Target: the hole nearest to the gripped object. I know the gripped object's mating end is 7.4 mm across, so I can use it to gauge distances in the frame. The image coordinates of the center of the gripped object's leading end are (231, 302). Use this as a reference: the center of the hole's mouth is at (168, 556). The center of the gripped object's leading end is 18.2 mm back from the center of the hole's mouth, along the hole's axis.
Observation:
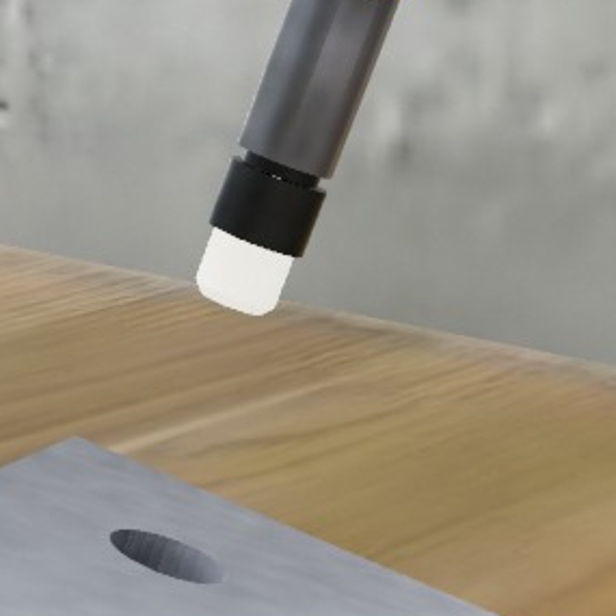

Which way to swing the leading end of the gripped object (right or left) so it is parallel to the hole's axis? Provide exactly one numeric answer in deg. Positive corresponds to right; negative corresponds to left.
0.7
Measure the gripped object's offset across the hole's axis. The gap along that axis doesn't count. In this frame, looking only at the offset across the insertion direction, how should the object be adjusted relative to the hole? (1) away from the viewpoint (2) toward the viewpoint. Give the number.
2
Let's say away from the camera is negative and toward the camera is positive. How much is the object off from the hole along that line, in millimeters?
-5.6 mm
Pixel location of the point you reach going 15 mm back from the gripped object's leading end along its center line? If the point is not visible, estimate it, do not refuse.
(304, 108)
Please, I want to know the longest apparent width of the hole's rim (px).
124 px
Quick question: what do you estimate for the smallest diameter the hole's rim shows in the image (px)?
36 px
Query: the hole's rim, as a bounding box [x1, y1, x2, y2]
[109, 529, 226, 583]
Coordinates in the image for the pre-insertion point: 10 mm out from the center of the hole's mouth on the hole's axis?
(214, 430)
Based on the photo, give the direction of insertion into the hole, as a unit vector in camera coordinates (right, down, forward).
[-0.34, 0.91, 0.25]
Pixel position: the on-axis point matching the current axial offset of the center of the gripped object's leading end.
(253, 324)
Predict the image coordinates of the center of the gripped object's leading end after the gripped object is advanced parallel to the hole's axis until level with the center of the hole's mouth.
(150, 526)
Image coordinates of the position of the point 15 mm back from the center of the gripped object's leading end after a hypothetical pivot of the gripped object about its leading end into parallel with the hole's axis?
(302, 107)
